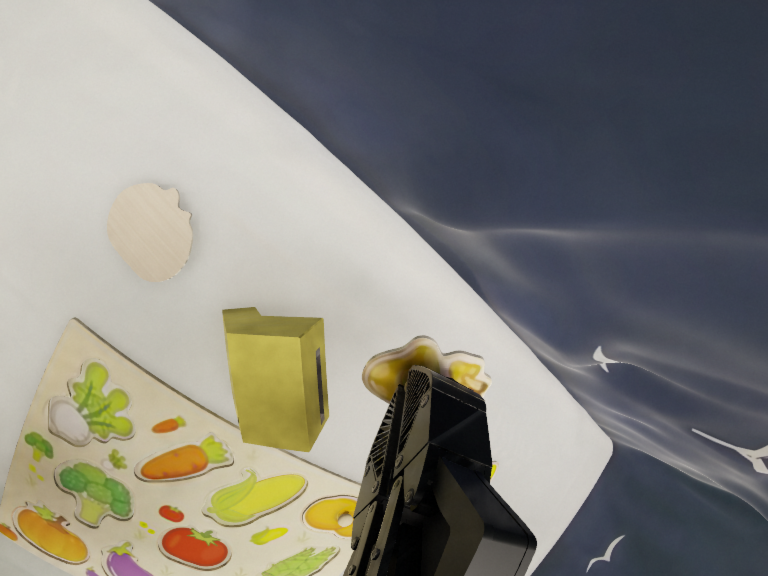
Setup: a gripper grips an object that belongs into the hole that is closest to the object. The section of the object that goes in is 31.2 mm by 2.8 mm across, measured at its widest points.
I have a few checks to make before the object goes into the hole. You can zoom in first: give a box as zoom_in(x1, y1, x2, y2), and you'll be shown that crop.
zoom_in(250, 260, 520, 530)
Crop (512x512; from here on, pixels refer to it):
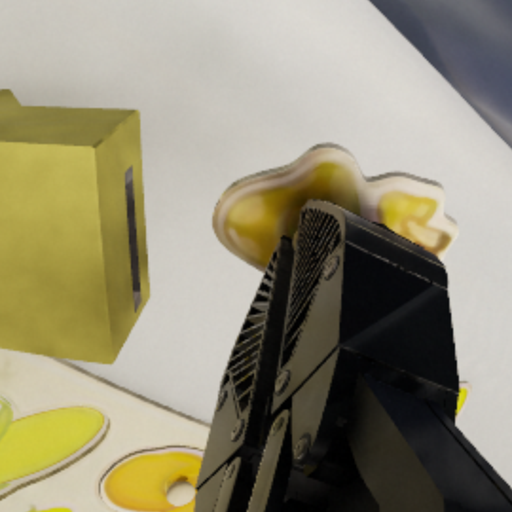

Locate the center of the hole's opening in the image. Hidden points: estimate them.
(133, 241)

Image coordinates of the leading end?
(212, 221)

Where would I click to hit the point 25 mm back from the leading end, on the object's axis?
(302, 225)

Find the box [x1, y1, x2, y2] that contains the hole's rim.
[125, 177, 140, 301]

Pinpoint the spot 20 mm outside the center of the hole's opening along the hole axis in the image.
(205, 245)

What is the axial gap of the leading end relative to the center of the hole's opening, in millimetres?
20

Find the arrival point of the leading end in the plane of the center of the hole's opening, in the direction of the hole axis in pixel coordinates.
(143, 217)

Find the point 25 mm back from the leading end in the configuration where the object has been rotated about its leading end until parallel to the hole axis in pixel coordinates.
(302, 224)

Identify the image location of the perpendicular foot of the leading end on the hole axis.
(206, 245)

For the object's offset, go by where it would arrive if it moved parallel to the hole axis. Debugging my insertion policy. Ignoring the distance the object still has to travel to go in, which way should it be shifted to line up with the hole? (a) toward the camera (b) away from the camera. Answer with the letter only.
a

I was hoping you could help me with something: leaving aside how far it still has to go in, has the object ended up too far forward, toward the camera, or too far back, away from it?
back

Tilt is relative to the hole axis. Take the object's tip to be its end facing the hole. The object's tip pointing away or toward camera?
away

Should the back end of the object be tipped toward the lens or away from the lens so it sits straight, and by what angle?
Away from the lens, 2°

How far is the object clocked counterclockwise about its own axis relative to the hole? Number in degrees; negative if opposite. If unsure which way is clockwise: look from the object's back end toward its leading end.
12

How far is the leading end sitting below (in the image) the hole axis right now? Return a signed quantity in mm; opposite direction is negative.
-7

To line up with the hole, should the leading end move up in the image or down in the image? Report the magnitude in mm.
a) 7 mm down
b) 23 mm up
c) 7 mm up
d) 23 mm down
a

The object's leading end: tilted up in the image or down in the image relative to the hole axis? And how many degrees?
0°

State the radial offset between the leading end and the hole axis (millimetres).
11

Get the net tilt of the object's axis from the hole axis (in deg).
2
